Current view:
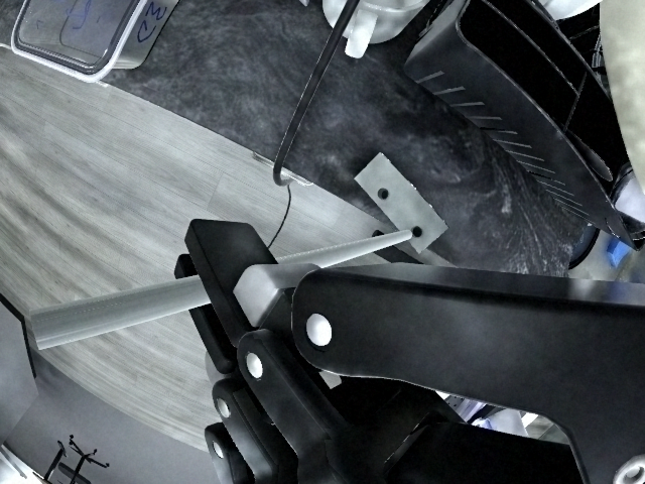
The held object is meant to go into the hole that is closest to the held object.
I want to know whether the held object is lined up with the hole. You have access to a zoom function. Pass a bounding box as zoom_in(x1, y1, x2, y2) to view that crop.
zoom_in(340, 190, 450, 300)
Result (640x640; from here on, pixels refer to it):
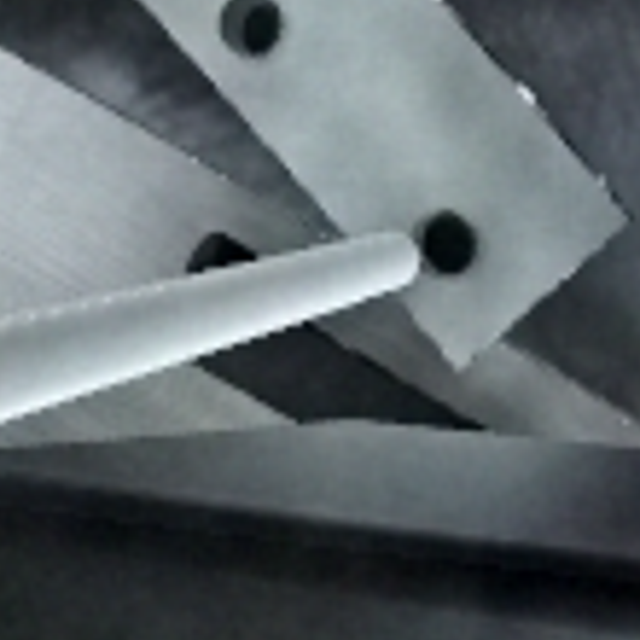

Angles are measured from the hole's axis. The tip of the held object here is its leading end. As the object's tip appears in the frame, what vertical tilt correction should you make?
Tip tilted down

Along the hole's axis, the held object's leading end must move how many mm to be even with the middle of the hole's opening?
Can't tell exactly when looking along the axis: roughly 0 to 9 mm. A look from the side would help.

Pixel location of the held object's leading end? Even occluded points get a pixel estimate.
x=392, y=259

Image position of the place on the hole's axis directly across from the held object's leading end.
x=439, y=245

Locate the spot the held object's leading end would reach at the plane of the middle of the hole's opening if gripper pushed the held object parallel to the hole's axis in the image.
x=396, y=258

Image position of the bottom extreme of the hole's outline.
x=441, y=279

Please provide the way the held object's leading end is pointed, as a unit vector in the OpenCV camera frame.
[0.54, -0.10, 0.84]

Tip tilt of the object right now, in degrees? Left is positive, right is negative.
-7°

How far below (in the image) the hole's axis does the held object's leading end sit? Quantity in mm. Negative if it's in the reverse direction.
2.0

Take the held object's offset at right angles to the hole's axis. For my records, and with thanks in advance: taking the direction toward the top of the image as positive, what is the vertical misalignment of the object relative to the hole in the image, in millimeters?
-2.0 mm

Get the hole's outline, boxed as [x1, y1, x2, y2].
[408, 210, 476, 279]

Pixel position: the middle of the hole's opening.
x=442, y=244
